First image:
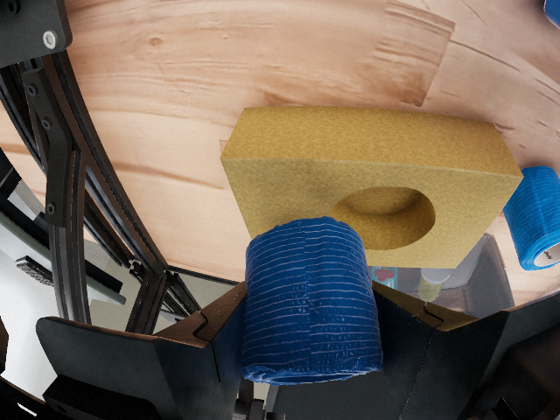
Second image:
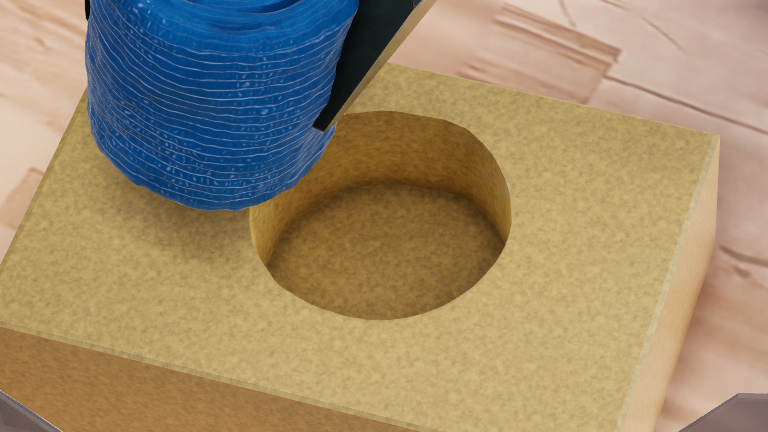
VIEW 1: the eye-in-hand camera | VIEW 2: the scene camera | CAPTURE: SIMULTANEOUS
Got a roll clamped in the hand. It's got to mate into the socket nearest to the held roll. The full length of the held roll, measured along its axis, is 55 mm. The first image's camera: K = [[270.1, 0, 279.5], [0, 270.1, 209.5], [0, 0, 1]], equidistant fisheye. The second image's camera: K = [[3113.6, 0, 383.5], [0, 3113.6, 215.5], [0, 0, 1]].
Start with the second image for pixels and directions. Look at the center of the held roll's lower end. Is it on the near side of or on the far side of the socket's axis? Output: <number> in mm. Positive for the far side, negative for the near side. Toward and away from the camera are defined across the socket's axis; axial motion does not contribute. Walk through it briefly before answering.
The second image: leading end at (210,113), socket at (380,210)
The first image: leading end at (304,248), socket at (382,222)
Let g be the gap along the axis, d the offset away from the second image's camera, and s the offset to the right in the second image
s ≈ -30.5 mm
In the second image it looks 22.2 mm out along the axis: 0.59 g + 0.8 d + 0.03 s = 22.2
In the first image it looks 8.5 mm out along the axis: 0.82 g - 0.56 d - 0.13 s = 8.5
Solving: g = 16.8 mm, d = 16.5 mm
Final answer: 16.5

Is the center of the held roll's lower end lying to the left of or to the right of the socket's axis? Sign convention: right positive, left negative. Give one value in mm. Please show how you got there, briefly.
Leading end at (210,113), socket at (380,210)
Gap along the axis ≈ 16.8 mm
Pushed straight in, it lands at (219,165)
Its miss has a component of 154.2 px left
Scale that way ≈ 5.05 px/mm
Offset = 154.2 / 5.05 = 30.5 mm
Final answer: -30.5

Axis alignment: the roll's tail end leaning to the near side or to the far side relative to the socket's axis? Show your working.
Leading end at (210,113)
30 mm back along its center line: (223,18)
If it were straight, that would be at (194,15)
The difference has a component of 5.4 px to the near side
At about 4.08 px/mm, that's 5.4 / 4.08 = 1.3 mm
Its tail end leans asin(1.3 / 30) = 2° that way, so its leading end points to the far side
Final answer: Near side

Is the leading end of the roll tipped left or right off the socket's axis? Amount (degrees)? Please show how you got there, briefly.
Leading end at (210,113)
30 mm back along its center line: (223,18)
If it were straight, that would be at (194,15)
The difference has a component of 29.0 px right
At about 5.34 px/mm, that's 29.0 / 5.34 = 5.4 mm
Its tail end leans asin(5.4 / 30) = 10° that way, so its leading end points left
Final answer: 10 deg left

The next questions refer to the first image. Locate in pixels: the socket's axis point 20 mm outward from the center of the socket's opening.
(383,261)

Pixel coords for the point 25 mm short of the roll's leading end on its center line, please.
(307,303)

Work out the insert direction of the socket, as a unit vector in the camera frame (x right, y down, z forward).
[0.17, -0.79, 0.59]

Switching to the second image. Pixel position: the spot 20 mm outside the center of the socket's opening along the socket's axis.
(374,149)

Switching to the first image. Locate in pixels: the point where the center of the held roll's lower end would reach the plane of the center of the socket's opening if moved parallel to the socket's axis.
(308,216)

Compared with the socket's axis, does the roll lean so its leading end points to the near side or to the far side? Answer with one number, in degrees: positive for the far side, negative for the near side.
2

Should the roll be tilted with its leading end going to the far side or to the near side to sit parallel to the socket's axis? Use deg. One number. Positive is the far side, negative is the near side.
-2
